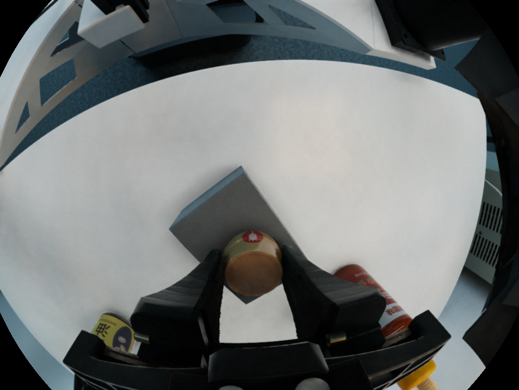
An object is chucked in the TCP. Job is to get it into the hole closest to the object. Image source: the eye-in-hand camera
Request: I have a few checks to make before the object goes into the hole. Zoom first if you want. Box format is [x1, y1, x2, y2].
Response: [180, 180, 300, 300]
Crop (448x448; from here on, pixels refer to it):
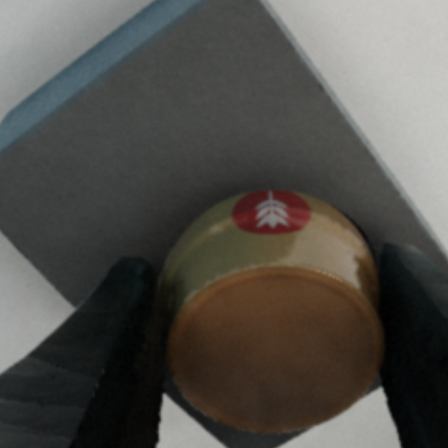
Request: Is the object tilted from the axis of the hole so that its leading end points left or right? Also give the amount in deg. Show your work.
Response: Leading end at (269, 281)
20 mm back along its center line: (276, 351)
If it were straight, that would be at (283, 351)
The difference has a component of 7.0 px left
At about 6.79 px/mm, that's 7.0 / 6.79 = 1.0 mm
Its back end leans asin(1.0 / 20) = 3° that way, so its leading end points right
=> right, 3°
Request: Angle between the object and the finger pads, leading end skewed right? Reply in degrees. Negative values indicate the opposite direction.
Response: 0
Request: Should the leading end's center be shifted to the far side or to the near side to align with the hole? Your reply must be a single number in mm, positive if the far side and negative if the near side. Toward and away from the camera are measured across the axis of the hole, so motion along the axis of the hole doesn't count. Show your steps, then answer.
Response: Leading end at (269, 281), hole at (271, 295)
Gap along the axis ≈ 3.4 mm
Pushed straight in, it lands at (267, 271)
Its miss has a component of 24.6 px to the near side
Scale that way ≈ 4.69 px/mm
Offset = 24.6 / 4.69 = 5.2 mm
=> +5.2
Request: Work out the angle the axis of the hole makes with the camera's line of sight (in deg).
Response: 34°
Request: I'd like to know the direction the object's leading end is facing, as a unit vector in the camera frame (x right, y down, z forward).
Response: [-0.08, -0.25, 0.96]
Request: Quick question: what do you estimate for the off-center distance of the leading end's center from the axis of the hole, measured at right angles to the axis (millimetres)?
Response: 5.3 mm
